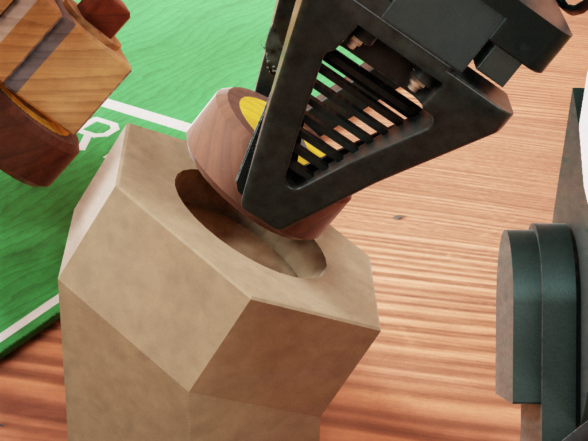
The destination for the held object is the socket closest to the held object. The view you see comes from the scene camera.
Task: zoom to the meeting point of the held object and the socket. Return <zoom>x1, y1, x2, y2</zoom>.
<zoom>60, 70, 340, 350</zoom>
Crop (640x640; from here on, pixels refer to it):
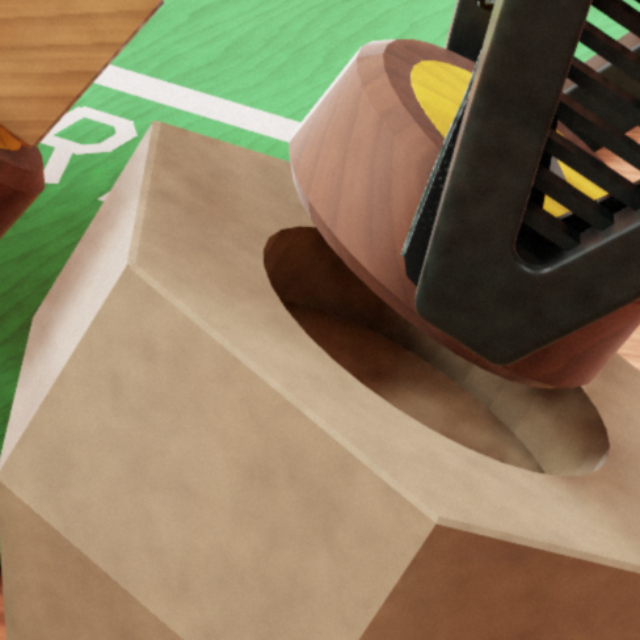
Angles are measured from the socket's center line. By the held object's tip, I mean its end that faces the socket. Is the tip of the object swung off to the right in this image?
No.
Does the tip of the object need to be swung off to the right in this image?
Yes.
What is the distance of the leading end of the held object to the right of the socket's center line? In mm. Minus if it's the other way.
-6.3
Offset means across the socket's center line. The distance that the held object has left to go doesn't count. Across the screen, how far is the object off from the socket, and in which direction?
6.3 mm to the left
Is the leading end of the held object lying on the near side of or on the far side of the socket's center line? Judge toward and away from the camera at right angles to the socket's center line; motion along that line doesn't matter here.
Far side
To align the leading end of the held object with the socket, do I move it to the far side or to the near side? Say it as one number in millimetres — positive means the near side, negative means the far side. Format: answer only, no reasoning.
+16.5
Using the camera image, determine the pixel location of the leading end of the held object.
(434, 267)
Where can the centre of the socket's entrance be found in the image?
(438, 348)
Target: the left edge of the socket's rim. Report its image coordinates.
(268, 238)
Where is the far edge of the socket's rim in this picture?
(473, 292)
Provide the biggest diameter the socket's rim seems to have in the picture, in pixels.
403
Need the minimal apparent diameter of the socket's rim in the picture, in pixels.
138
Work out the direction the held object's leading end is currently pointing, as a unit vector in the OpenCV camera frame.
[-0.61, 0.73, 0.32]
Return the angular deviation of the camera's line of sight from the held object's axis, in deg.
71
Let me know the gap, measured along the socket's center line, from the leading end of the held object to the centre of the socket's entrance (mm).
3.4
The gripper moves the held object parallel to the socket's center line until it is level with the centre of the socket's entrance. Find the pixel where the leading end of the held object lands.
(421, 287)
